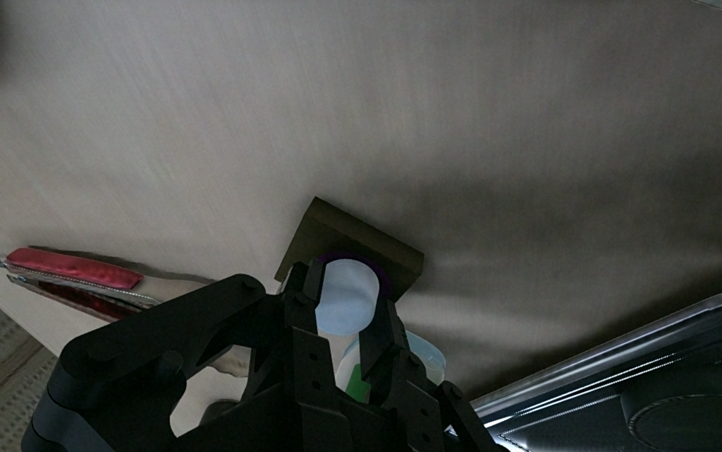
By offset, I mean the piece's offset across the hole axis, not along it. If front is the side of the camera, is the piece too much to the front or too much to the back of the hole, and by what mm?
Too much to the front, 4.1 mm.
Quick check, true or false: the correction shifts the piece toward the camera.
False
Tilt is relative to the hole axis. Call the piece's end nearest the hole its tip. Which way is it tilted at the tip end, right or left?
left
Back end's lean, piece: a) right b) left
a
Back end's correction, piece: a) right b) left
b
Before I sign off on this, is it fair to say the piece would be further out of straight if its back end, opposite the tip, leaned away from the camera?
No
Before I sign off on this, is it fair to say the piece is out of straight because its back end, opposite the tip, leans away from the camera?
No
